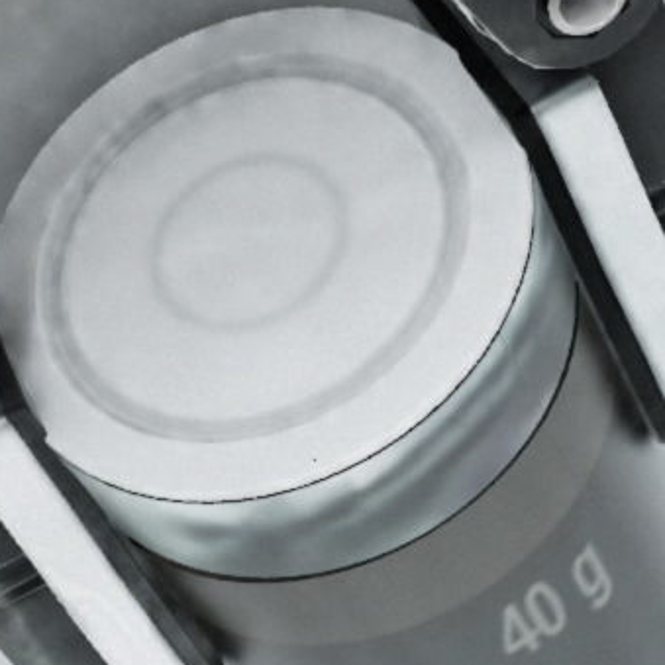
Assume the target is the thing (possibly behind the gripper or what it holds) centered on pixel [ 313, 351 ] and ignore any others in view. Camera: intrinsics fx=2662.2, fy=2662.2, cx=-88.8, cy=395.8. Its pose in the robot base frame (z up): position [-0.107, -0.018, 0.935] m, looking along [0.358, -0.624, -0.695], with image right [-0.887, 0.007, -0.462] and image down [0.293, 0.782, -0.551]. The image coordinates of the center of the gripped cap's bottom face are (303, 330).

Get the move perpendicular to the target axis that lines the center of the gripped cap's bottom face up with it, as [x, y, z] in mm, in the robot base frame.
[0.2, -0.2, 0.0]
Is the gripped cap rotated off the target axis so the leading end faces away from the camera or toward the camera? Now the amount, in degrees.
Away, 6°
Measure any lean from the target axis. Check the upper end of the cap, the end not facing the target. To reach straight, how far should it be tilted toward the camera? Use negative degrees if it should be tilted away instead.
-6°
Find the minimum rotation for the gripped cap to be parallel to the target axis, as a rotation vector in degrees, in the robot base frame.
[6, 2, 0]
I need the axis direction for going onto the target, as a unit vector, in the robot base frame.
[0.00, 0.00, -1.00]
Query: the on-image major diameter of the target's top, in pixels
536 px
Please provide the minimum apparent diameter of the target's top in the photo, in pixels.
402 px
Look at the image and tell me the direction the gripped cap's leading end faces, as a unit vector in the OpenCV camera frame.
[0.42, 0.48, 0.77]
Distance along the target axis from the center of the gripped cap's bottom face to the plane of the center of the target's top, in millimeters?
2.9 mm
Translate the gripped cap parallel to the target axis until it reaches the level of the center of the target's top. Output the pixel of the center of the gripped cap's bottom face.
(317, 352)
